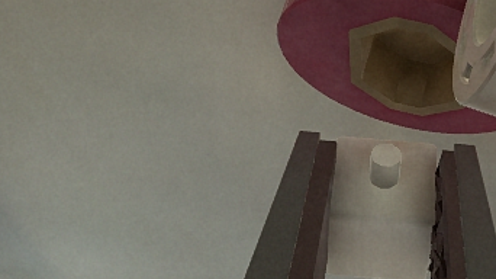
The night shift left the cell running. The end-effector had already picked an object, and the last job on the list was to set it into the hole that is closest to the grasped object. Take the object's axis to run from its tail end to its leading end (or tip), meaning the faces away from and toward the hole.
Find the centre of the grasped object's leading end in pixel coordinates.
(384, 169)
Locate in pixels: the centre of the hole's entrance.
(409, 70)
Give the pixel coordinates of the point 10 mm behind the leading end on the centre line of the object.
(380, 215)
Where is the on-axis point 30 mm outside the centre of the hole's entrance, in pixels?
(370, 221)
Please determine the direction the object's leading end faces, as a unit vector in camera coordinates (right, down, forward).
[0.06, -0.67, 0.74]
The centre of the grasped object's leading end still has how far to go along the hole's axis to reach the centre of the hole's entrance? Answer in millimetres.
20 mm
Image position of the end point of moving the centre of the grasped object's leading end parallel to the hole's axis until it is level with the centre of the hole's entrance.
(409, 70)
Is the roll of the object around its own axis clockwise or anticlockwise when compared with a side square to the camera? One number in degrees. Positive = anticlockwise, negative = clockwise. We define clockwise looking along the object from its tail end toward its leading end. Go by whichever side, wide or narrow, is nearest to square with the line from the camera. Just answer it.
-1
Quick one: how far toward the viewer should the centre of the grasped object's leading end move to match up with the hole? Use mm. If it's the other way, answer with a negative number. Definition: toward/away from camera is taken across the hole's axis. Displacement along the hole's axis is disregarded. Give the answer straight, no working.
0
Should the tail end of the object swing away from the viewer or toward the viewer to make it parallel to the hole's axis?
away
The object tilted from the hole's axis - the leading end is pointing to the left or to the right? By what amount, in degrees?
left, 8 degrees
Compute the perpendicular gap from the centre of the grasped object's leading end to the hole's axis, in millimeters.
0 mm
